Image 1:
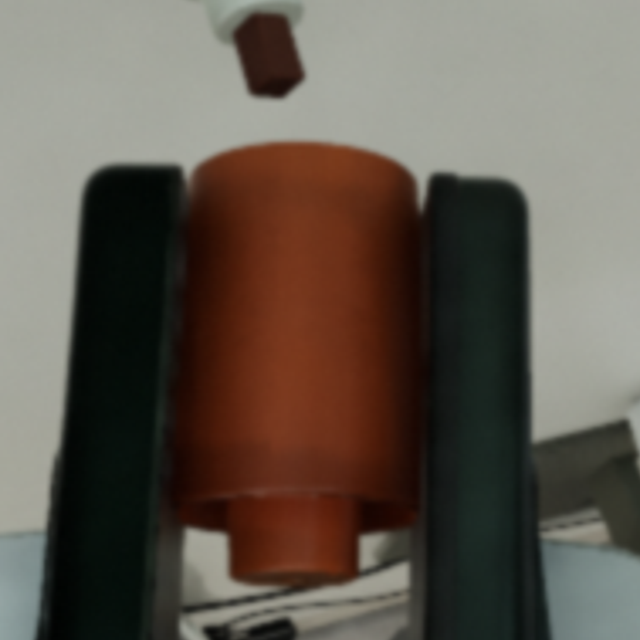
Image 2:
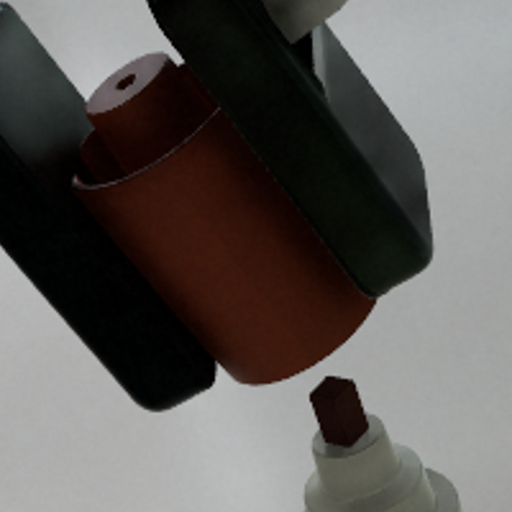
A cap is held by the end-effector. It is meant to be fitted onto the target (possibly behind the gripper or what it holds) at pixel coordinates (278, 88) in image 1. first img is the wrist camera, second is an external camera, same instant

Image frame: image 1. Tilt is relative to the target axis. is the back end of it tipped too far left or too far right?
left
